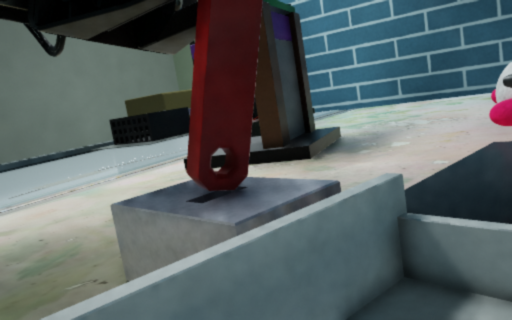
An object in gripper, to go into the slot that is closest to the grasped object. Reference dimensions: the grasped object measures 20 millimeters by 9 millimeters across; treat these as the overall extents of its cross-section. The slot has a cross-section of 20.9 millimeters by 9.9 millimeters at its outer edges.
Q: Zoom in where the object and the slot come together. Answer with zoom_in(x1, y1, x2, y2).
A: zoom_in(80, 0, 390, 310)
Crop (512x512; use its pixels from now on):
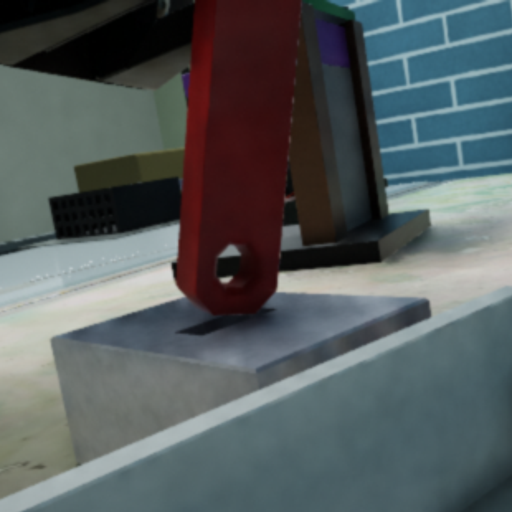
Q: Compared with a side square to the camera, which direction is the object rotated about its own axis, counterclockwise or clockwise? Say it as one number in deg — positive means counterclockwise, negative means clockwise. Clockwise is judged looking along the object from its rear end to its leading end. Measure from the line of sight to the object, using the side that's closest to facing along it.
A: 29.9
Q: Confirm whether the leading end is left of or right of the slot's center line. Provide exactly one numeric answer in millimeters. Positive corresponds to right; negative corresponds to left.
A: 0.0
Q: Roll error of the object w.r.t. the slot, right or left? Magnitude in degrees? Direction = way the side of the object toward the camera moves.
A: 9.6° left
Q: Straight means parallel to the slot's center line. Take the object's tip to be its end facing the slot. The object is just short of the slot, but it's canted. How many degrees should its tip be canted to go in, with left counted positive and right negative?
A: -14.2°
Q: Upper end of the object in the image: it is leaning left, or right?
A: right
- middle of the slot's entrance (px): (226, 320)
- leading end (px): (225, 310)
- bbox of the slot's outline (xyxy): [173, 307, 277, 335]
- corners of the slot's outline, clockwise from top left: (173, 332), (248, 307), (277, 308), (201, 335)
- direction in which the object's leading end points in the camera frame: [-0.09, 0.99, 0.12]
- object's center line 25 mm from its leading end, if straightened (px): (204, 194)
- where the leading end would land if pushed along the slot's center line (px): (226, 319)
